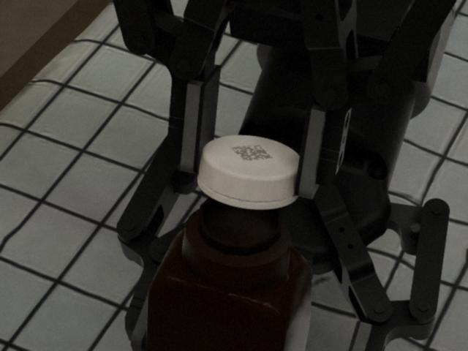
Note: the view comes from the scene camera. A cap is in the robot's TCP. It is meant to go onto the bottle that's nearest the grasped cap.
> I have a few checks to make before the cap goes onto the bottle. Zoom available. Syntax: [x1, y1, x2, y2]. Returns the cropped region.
[130, 70, 320, 260]
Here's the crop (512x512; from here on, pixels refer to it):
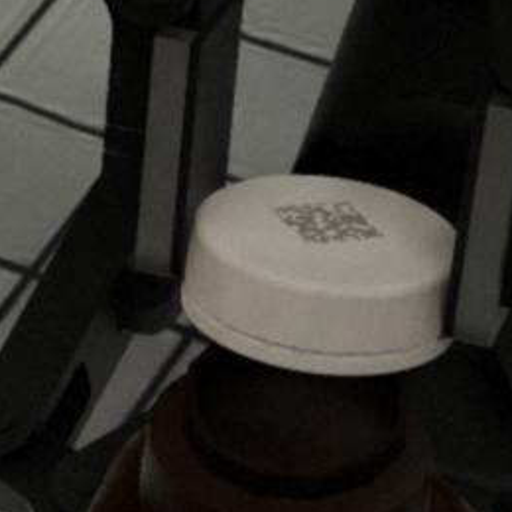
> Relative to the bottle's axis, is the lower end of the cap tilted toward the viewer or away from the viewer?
Toward
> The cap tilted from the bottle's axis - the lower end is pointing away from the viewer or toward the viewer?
Toward
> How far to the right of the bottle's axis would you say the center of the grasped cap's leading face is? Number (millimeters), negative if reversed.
+2.2
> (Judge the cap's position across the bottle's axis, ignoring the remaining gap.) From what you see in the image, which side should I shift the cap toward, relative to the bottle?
The left
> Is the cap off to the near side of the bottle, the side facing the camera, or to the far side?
near
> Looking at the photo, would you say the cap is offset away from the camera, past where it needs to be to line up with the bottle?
No
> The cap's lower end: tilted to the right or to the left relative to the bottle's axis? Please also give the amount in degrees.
Left, 4°
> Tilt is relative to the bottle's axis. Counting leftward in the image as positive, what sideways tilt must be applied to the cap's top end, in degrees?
4°
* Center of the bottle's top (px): (297, 394)
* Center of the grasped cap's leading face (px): (318, 312)
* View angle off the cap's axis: 64°
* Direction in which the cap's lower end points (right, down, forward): [-0.12, 0.90, 0.43]
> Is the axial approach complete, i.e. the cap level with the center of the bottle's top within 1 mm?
No
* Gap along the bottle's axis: 18.3 mm
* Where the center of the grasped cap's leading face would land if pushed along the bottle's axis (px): (311, 405)
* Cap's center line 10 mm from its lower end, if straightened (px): (322, 259)
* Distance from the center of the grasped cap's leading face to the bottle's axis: 2.9 mm
